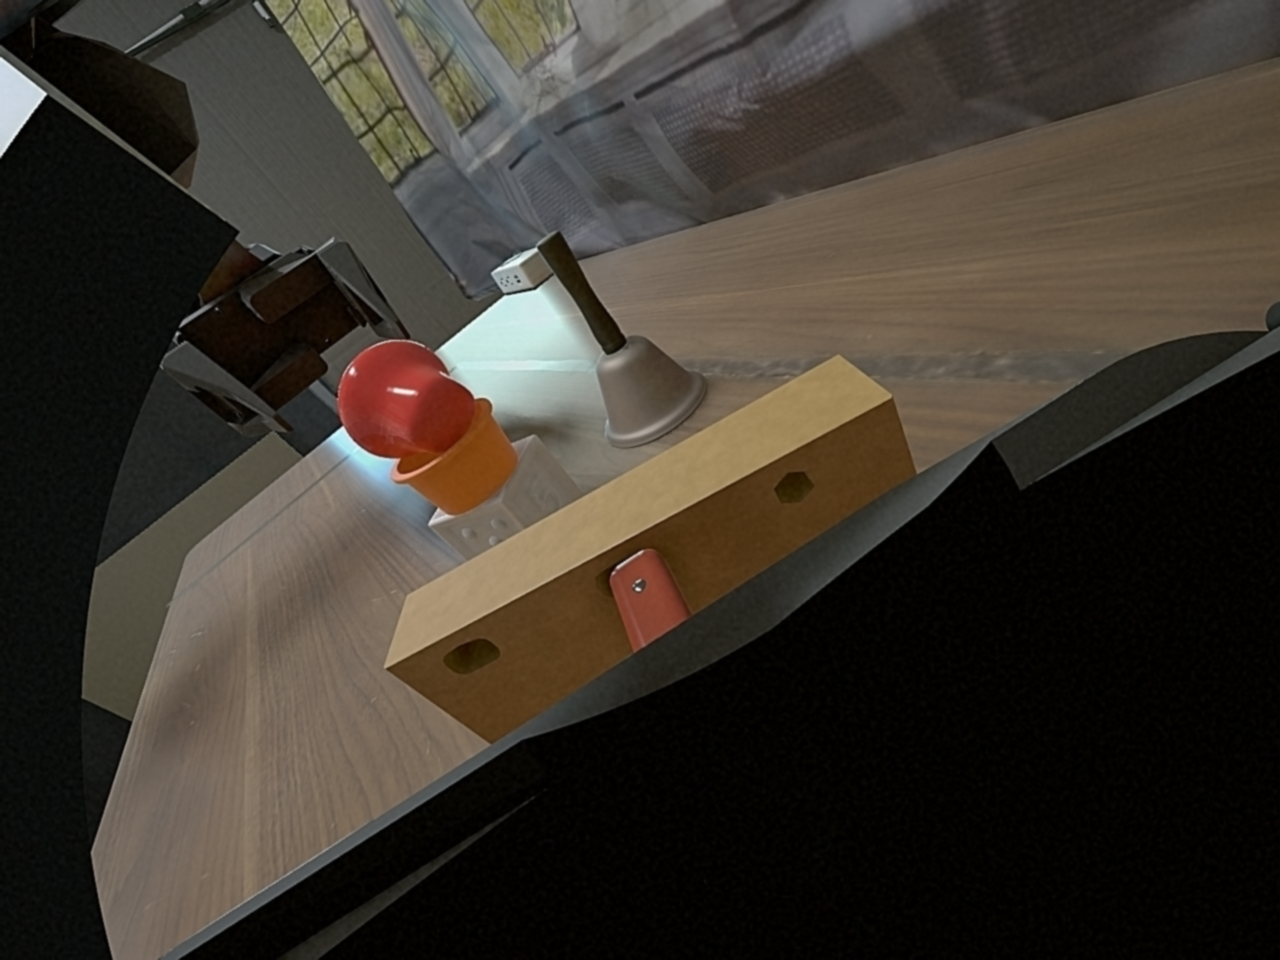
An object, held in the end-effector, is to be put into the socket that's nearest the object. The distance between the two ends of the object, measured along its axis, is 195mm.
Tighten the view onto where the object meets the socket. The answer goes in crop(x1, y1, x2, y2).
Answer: crop(540, 490, 740, 690)
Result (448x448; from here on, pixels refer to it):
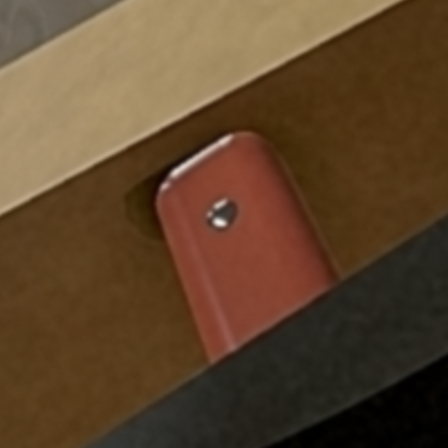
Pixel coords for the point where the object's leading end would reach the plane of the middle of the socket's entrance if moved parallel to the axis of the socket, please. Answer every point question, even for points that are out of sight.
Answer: (209, 148)
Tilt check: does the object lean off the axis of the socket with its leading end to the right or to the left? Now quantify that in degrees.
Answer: Left, 8°
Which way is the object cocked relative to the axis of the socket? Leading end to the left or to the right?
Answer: Left
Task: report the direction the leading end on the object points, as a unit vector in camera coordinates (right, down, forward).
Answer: [-0.28, -0.50, 0.82]
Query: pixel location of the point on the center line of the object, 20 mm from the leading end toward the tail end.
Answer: (259, 276)
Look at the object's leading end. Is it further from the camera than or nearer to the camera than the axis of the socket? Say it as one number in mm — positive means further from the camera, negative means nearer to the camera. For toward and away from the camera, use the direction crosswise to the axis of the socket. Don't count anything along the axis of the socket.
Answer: -7.2
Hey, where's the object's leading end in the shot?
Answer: (213, 167)
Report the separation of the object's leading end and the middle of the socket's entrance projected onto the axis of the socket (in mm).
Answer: 3.7 mm
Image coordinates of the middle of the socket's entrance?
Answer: (187, 194)
